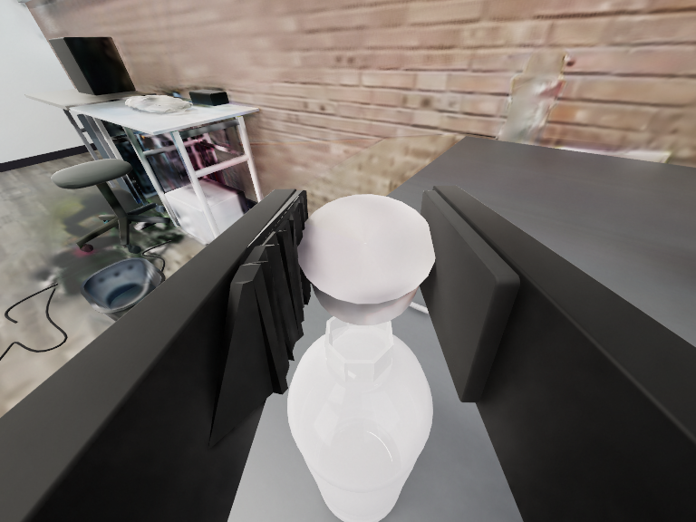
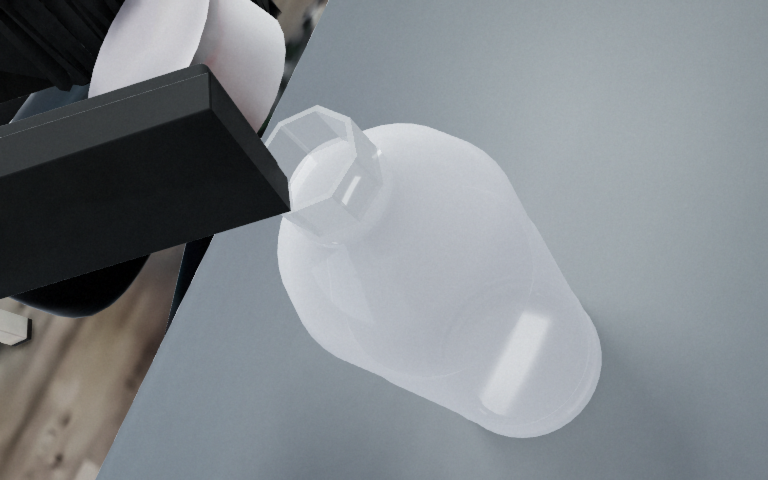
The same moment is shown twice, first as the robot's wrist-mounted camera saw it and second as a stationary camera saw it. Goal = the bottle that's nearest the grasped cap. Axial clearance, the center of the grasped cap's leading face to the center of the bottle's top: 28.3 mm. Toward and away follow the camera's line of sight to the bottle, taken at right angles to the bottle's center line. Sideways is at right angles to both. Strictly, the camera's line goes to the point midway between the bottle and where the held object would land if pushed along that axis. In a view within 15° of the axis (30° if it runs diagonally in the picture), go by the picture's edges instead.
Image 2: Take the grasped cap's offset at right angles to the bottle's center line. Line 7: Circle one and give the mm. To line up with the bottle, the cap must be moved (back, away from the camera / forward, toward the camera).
Back, away from the camera, 1.7 mm

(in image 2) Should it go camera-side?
No.

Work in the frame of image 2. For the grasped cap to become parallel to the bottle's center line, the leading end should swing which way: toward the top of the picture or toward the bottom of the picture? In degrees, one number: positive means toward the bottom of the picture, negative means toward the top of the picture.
13

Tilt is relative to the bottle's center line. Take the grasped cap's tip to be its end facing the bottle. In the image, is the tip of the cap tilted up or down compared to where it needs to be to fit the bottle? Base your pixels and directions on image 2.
up

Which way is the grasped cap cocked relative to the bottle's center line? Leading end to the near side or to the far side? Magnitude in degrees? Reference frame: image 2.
Near side, 8°

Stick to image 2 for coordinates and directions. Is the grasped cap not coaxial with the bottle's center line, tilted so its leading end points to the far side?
No
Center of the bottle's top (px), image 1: x=358, y=332
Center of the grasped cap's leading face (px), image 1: x=364, y=275
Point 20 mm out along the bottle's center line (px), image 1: x=358, y=295
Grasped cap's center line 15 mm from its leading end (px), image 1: x=365, y=244
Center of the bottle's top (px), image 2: x=303, y=157
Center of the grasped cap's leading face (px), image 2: x=225, y=91
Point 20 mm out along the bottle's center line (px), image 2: x=250, y=108
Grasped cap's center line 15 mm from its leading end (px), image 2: x=152, y=51
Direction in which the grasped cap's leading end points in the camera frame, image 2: [0.64, 0.28, 0.72]
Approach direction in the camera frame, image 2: [0.42, 0.37, 0.83]
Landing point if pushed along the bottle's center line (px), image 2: x=305, y=164
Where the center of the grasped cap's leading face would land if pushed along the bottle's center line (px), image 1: x=363, y=331
